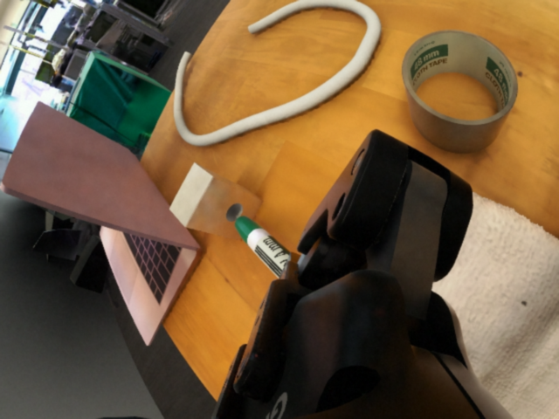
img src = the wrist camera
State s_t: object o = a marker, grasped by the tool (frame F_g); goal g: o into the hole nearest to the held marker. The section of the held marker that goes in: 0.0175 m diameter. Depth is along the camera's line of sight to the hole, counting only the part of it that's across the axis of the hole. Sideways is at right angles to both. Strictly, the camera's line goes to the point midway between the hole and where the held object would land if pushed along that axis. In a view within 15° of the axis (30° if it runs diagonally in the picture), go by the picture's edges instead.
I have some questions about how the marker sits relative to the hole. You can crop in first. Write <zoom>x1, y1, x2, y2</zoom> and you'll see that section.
<zoom>190, 180, 300, 290</zoom>
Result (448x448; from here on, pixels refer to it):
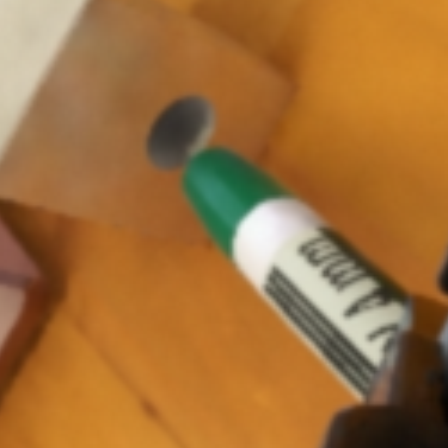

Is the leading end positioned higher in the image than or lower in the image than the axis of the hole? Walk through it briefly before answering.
Leading end at x=210, y=174, hole at x=181, y=133
Gap along the axis ≈ 12.0 mm
Pushed straight in, it lands at x=176, y=146
Its miss has a component of 13.7 px down in the image
Scale that way ≈ 4.61 px/mm
Offset = 13.7 / 4.61 = 3.0 mm
So: Lower

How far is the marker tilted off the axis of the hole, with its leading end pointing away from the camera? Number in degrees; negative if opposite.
21

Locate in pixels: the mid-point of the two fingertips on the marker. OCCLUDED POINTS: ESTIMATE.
x=438, y=402

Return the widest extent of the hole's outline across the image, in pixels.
85 px

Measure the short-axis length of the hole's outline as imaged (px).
56 px

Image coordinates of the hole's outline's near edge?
x=159, y=114

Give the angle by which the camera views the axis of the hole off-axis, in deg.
49 degrees

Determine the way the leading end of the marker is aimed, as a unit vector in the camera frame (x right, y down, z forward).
[-0.47, -0.33, 0.82]

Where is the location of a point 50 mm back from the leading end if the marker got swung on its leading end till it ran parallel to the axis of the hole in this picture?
x=377, y=308
